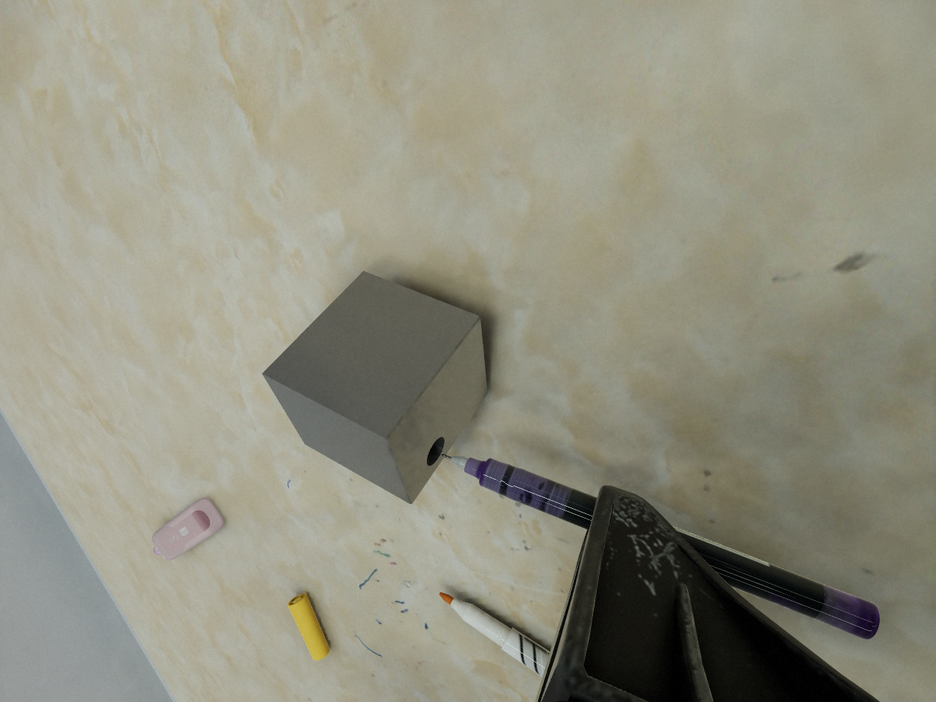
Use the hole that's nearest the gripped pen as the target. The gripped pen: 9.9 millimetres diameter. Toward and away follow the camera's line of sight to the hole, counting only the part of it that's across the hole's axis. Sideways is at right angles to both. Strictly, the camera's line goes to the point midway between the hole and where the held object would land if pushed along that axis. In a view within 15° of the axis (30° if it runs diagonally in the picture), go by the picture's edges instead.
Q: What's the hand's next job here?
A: Tilt the gripped pen's rear end 6° down in the image and 6° toward the camera, pivoting on its leading end. Move the gripped pen 8 mm away from the camera. Then push it straight in.
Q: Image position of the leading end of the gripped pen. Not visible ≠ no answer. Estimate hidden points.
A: (441, 454)
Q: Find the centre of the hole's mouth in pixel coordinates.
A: (435, 451)
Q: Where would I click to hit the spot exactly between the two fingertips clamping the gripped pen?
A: (642, 524)
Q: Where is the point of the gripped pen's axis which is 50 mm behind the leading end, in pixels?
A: (594, 514)
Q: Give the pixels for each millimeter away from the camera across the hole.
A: 1.1
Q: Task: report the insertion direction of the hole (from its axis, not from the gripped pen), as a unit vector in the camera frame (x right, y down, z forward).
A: [-0.85, -0.36, 0.38]
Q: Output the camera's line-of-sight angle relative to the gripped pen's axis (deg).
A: 76°
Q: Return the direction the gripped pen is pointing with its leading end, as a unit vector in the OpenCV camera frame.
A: [-0.92, -0.30, 0.26]
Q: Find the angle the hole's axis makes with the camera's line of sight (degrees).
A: 69°
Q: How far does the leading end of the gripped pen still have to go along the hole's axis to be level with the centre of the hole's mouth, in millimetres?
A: 6 mm
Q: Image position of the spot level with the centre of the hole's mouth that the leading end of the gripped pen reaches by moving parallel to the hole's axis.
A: (427, 447)
